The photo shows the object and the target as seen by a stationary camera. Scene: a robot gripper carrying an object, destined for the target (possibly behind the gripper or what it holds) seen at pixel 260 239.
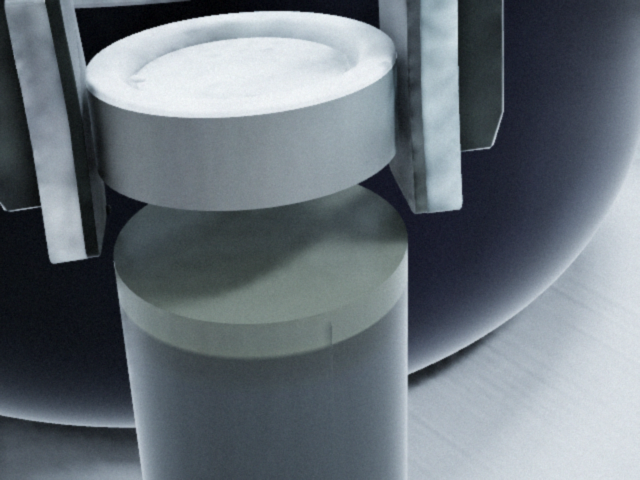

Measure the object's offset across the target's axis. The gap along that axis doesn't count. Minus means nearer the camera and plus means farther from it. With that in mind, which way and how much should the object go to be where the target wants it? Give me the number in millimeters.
-2.7 mm

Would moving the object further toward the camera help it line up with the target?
Yes

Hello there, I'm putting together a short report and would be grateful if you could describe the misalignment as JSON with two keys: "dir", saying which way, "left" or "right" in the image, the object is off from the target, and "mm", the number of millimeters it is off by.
{"dir": "left", "mm": 0.7}

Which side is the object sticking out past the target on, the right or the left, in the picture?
left

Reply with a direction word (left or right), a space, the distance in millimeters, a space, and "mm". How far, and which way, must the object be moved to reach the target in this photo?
right 0.7 mm

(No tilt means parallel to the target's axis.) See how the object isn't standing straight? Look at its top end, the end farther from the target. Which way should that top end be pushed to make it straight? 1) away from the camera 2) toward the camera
2
